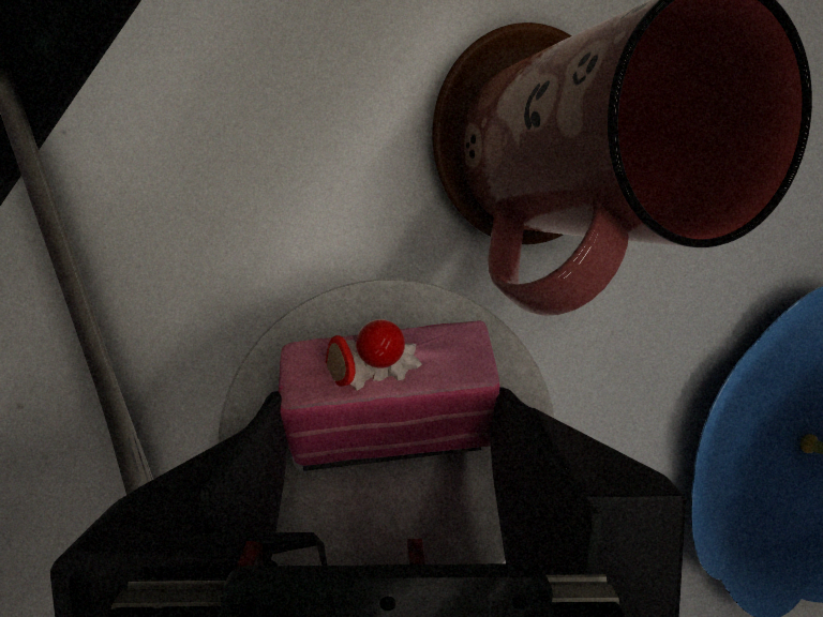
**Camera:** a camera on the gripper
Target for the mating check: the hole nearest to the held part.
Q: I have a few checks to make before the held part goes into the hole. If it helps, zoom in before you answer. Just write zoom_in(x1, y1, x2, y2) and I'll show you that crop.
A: zoom_in(160, 267, 510, 617)
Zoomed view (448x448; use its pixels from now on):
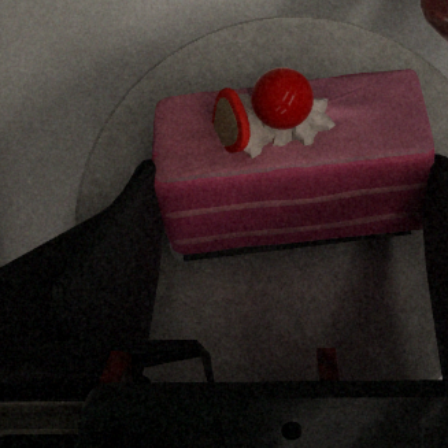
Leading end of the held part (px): [295, 197]
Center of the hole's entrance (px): [292, 194]
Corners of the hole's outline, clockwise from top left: [163, 161], [404, 128], [427, 231], [168, 270]
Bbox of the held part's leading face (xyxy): [170, 141, 430, 263]
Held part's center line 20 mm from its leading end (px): [289, 157]
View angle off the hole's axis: 19 degrees
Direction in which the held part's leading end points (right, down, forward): [0.04, 0.65, 0.76]
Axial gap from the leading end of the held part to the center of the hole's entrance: 4 mm
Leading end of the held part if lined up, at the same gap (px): [291, 189]
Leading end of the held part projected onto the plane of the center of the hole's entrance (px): [295, 201]
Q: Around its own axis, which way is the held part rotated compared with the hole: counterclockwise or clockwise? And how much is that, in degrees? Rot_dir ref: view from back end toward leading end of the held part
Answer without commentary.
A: 2 degrees clockwise
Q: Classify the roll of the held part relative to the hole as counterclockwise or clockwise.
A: Clockwise
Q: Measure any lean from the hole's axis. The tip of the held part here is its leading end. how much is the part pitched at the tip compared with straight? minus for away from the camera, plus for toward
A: +11°
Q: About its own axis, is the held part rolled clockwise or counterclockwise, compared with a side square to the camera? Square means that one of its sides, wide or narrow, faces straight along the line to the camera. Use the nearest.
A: Clockwise
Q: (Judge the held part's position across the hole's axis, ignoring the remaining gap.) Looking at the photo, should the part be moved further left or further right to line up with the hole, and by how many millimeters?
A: Further left, 1 mm
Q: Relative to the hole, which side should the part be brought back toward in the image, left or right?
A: Left
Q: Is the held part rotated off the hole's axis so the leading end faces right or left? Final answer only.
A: Right
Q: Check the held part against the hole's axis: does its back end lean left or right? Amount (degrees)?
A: 2 degrees left
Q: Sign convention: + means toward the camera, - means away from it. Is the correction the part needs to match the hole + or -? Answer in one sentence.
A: The correction is -.
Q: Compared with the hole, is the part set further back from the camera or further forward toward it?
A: Further forward
